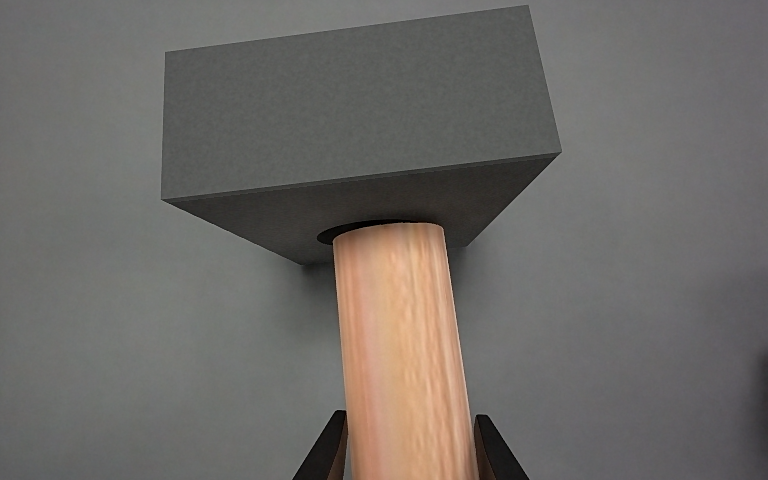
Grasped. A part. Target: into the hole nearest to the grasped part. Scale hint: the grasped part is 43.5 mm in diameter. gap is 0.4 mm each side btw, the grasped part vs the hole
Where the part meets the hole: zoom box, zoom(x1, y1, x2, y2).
zoom(190, 80, 590, 480)
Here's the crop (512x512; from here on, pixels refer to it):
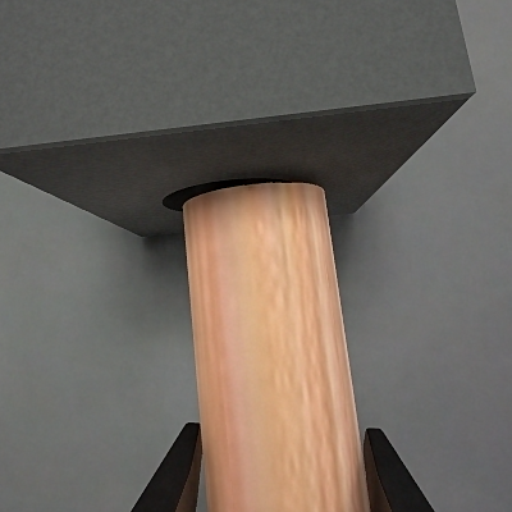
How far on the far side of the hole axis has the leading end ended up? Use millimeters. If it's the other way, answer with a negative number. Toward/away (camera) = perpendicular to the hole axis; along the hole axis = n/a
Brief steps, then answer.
Leading end at (253, 200), hole at (232, 198)
Gap along the axis ≈ 2.4 mm
Pushed straight in, it lands at (252, 192)
Its miss has a component of 3.1 px closer to the camera
Scale that way ≈ 0.73 px/mm
Offset = 3.1 / 0.73 = 4.2 mm
=> -4.2
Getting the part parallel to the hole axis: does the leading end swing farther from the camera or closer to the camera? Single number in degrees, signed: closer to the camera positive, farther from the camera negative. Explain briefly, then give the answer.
If it were straight, the part would be seen about 77° from end-on
It's seen about 78° from end-on
Its back end leans 78 - 77 = 1° farther from the camera, so its leading end points closer to the camera
=> -1
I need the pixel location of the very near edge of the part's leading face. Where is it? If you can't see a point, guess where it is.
(253, 183)
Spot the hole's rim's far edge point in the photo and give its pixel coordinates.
(235, 211)
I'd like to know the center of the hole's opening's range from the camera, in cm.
14.2 cm
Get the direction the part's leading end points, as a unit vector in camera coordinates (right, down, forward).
[-0.11, -0.98, 0.19]
